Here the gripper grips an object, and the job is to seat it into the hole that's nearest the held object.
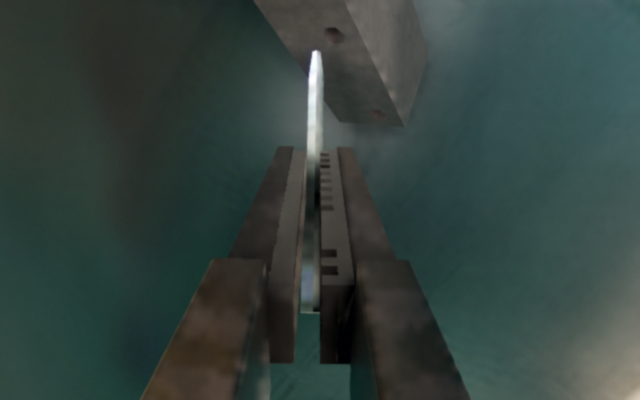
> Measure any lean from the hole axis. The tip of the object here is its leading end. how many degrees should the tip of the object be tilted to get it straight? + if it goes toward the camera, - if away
+6°
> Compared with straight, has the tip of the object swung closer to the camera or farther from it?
farther
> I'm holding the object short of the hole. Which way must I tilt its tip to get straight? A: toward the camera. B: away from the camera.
A
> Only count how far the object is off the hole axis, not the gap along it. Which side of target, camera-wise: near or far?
Near.
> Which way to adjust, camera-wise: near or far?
Far.
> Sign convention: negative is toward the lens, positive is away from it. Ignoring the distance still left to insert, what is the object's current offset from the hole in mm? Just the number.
-9.5
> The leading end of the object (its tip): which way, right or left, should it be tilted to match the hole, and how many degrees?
Right, 18°
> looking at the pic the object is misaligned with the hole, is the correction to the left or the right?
to the right
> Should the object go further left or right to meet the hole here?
right
